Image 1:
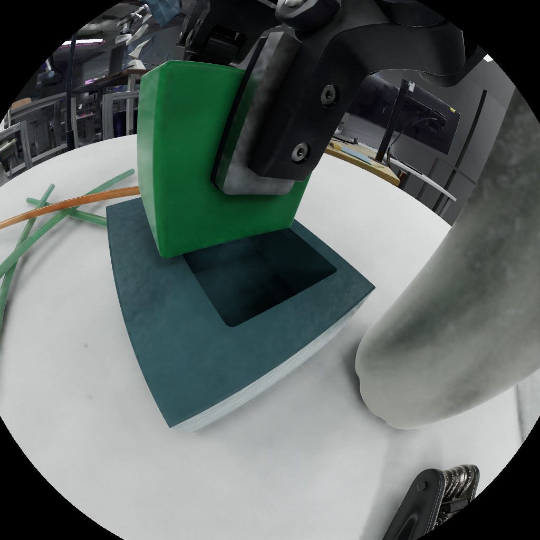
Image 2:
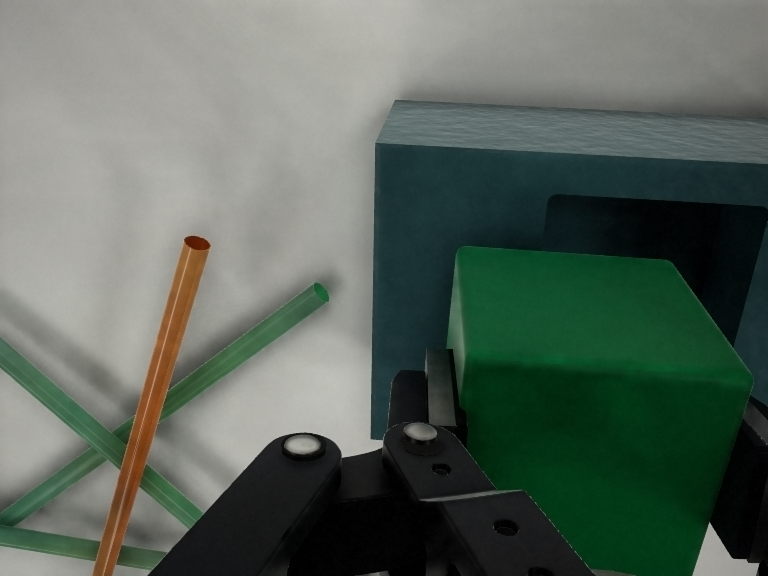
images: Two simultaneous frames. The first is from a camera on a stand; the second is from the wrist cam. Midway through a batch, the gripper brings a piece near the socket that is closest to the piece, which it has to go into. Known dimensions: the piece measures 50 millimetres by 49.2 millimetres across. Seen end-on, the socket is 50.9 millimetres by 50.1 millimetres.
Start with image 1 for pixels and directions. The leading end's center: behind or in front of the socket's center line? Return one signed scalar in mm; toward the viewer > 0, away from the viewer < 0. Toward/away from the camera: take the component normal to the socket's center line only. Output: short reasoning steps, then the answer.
Image 1: leading end at x=207, y=204, socket at x=252, y=249
Image 2: leading end at x=548, y=344, socket at x=639, y=297
Let g be the gap along the axis, d the offset away from image 1's camera, and s the offset to the right in image 1
s ≈ -19.7 mm
In image 1 it looks 14.4 mm out along the axis: 0.78 g + 0.62 d + 0.1 s = 14.4
In image 2 it looks 3.4 mm out along the axis: 0.49 g - 0.76 d - 0.43 s = 3.4
Solving: g = 10.4 mm, d = 13.4 mm
=> -13.4
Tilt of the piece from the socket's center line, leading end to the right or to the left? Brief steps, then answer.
Leading end at x=207, y=204
50 mm back along its center line: x=230, y=75
If it were straight, that would be at x=223, y=75
The difference has a component of 7.7 px to the right
At about 3.16 px/mm, that's 7.7 / 3.16 = 2.4 mm
Its rear end leans asin(2.4 / 50) = 3° that way, so its leading end points to the left
=> left
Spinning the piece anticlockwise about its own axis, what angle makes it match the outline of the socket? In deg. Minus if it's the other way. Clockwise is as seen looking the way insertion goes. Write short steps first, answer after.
Across its leading end, its midline runs from x=146, y=217 to x=258, y=197
Matched to the socket, that would run from x=146, y=218 to x=257, y=197
So it's rolled about 2° clockwise
=> +2
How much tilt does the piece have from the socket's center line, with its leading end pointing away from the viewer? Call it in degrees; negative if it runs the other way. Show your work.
Leading end at x=207, y=204
50 mm back along its center line: x=230, y=75
If it were straight, that would be at x=223, y=75
The difference has a component of 1.1 px toward the viewer
At about 0.47 px/mm, that's 1.1 / 0.47 = 2.3 mm
Its rear end leans asin(2.3 / 50) = 3° that way, so its leading end points away from the viewer
=> +3
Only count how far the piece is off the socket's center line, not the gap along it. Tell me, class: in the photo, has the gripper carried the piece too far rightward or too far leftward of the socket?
It has carried it too far leftward.
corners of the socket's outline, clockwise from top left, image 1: x=169, y=231, x=265, y=209, x=338, y=270, x=229, y=329
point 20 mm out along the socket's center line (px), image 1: x=262, y=203
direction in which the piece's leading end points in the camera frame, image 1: [-0.25, 0.67, 0.70]
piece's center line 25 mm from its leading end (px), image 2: x=565, y=404
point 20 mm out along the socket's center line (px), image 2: x=655, y=338
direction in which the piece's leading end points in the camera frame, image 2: [0.05, -0.44, 0.90]
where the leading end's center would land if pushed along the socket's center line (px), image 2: x=545, y=323
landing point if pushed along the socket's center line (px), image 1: x=206, y=226
